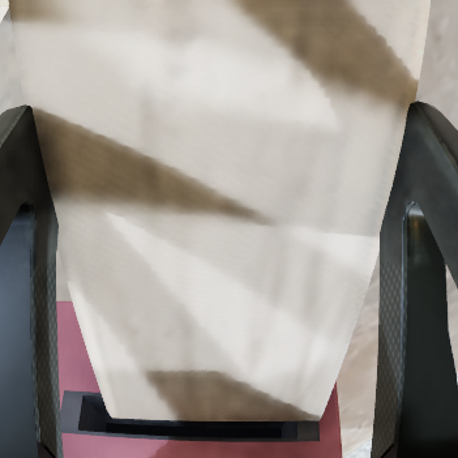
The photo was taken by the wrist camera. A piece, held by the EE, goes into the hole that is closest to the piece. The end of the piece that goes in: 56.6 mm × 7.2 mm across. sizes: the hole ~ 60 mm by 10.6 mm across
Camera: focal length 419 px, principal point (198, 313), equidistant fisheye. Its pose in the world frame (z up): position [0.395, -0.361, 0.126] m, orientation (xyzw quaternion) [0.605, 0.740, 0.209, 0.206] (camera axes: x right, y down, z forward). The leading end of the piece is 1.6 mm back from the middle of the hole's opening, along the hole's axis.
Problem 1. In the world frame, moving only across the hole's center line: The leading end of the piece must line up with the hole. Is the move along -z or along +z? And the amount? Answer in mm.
+z, 2 mm
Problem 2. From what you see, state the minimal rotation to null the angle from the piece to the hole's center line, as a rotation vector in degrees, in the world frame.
[-3, 16, 0]
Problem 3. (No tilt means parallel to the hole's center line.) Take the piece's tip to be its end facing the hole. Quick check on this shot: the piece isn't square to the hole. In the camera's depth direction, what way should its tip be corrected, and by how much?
Away from the camera, 16°
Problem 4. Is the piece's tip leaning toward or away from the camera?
It's leaning toward the camera.
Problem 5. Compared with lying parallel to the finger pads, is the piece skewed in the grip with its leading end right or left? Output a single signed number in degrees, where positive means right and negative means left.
0
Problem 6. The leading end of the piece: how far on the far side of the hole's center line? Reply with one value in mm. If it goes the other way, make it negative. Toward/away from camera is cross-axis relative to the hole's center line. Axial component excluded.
1
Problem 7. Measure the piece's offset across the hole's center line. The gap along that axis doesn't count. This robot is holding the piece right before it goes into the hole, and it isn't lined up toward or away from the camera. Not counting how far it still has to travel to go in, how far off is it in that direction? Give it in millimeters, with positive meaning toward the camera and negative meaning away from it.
-1 mm
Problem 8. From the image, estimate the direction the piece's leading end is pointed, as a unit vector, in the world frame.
[0.97, 0.19, -0.16]
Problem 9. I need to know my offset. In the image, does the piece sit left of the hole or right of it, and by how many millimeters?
Right of it, 8 mm
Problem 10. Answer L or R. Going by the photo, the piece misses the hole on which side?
R
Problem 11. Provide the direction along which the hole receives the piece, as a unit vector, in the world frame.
[0.89, 0.18, -0.43]
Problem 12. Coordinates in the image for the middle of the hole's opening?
(186, 418)
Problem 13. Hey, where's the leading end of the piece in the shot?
(216, 410)
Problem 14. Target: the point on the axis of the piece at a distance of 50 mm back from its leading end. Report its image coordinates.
(219, 255)
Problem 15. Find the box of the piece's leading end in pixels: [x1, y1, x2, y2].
[111, 397, 319, 421]
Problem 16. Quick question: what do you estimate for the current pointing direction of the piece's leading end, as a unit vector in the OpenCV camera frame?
[0.02, 0.73, 0.68]
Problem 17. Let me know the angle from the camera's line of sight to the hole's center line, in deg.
17°
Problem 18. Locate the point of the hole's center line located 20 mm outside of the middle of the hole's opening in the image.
(180, 393)
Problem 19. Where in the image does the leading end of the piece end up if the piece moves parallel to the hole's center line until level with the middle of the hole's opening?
(216, 412)
